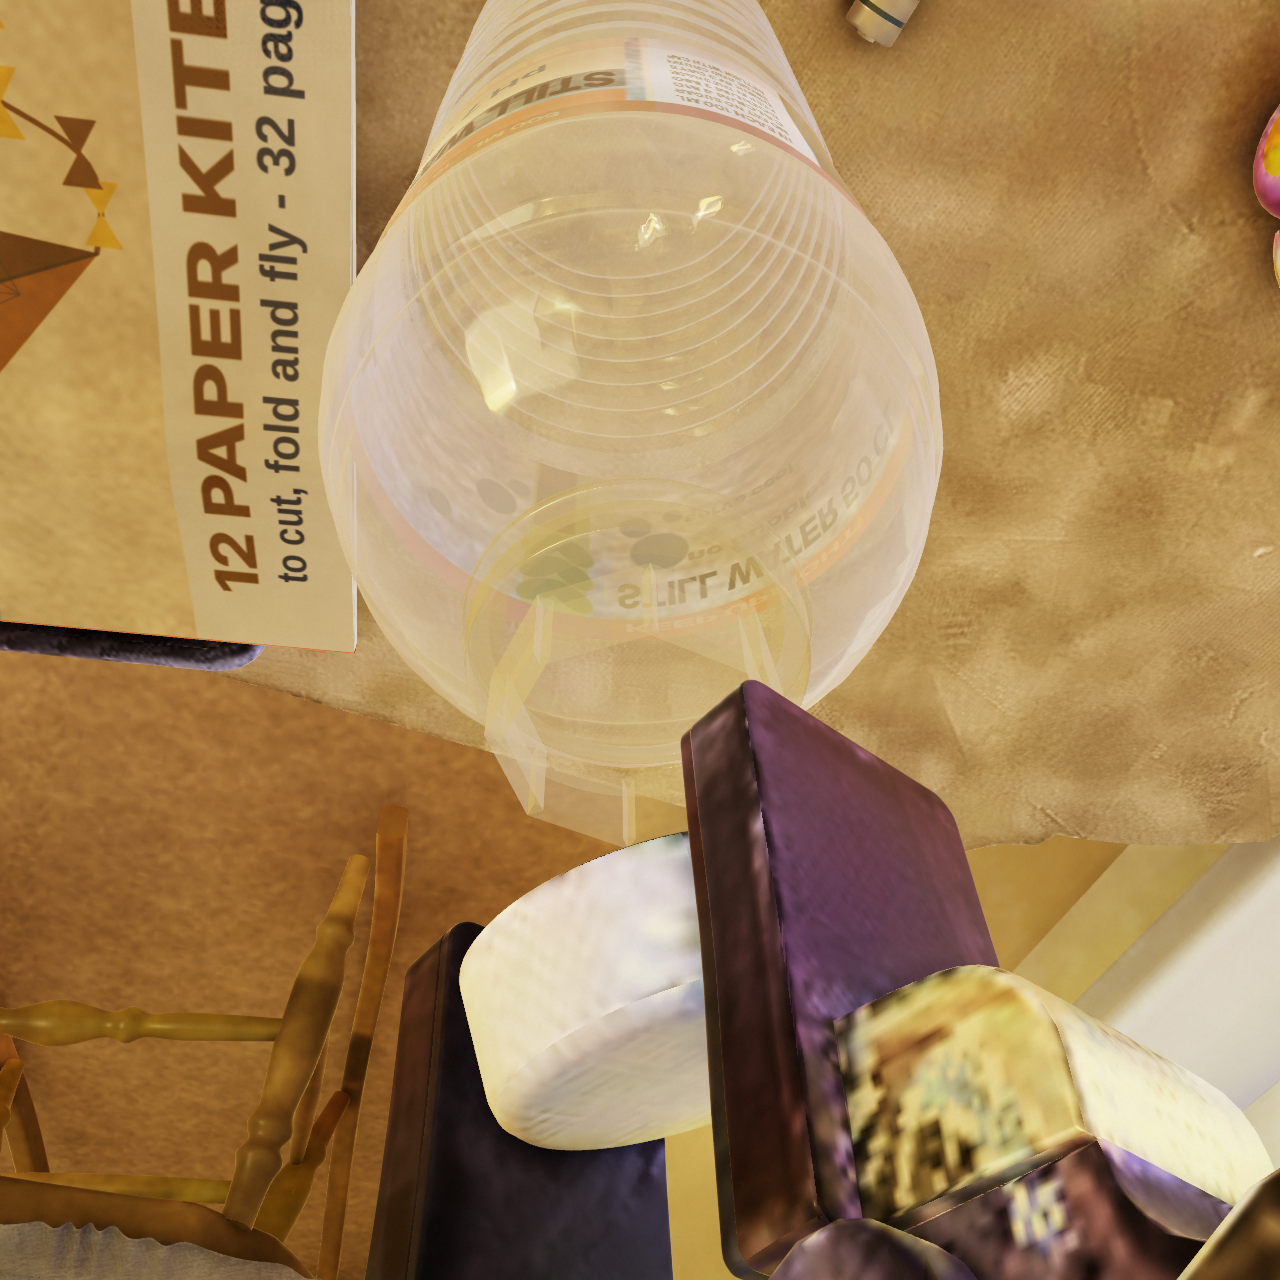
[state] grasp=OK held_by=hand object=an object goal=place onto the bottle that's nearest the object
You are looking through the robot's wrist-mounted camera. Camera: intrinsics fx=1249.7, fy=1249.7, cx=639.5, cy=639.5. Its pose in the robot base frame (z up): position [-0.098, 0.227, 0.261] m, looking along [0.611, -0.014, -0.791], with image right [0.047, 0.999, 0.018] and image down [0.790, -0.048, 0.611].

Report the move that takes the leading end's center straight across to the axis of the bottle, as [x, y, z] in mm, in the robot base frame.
[-7.9, -0.5, 0.0]
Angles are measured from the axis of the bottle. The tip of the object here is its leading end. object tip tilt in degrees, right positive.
-14.9
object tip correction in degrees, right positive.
14.9
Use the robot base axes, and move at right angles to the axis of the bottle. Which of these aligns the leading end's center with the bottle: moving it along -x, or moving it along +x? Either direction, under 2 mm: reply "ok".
-x
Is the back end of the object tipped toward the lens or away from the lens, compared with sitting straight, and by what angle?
Away from the lens, 14.7°
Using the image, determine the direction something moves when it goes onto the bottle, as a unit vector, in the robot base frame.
[0.00, 0.00, -1.00]
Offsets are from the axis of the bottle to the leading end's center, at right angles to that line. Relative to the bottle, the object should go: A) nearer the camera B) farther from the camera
A
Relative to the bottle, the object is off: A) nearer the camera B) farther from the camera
B
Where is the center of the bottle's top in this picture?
(639, 743)
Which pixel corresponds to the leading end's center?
(653, 931)
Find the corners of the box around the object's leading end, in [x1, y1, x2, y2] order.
[458, 822, 839, 1023]
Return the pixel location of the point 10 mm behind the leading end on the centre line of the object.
(695, 1061)
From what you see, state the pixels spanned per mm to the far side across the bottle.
9.5
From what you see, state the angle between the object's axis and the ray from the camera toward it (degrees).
66.5
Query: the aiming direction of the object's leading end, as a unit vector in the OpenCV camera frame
[-0.28, -0.76, 0.59]
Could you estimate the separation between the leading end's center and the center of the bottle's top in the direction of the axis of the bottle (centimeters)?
1.20
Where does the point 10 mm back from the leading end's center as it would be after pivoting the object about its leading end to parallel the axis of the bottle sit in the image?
(657, 1049)
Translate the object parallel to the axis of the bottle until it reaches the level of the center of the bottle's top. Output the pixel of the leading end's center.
(649, 814)
